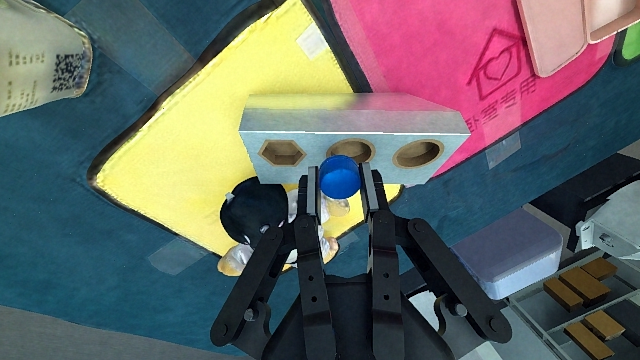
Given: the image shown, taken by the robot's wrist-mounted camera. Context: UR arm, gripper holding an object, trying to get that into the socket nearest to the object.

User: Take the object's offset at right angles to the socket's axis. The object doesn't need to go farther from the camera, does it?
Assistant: Yes, it does.
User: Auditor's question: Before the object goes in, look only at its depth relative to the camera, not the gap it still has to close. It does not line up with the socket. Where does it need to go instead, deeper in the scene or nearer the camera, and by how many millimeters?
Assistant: Deeper in the scene, 8 mm
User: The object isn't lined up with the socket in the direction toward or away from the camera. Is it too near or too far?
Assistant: Too near
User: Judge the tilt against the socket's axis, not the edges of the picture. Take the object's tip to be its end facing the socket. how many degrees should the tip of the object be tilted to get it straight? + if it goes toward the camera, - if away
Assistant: +19°
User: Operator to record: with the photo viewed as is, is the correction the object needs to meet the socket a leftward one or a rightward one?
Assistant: Rightward
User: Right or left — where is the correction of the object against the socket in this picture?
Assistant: Right
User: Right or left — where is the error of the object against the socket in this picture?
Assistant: Left
